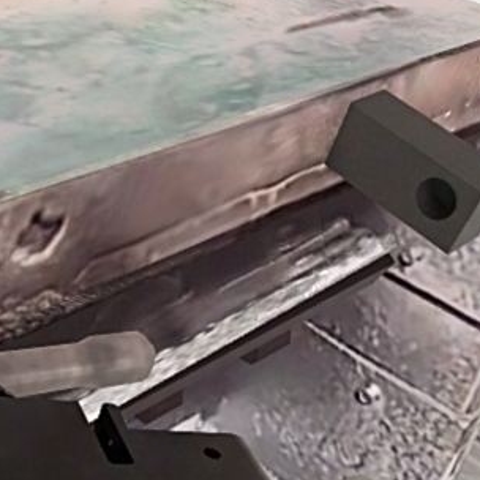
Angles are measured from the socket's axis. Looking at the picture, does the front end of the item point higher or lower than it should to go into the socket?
lower
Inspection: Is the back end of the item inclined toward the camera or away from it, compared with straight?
The back end is inclined 10° toward the camera.
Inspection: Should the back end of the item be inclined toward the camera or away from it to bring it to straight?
The back end should be inclined 10° away from the camera.
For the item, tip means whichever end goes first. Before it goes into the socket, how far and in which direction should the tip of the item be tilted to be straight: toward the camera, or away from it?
10° toward the camera
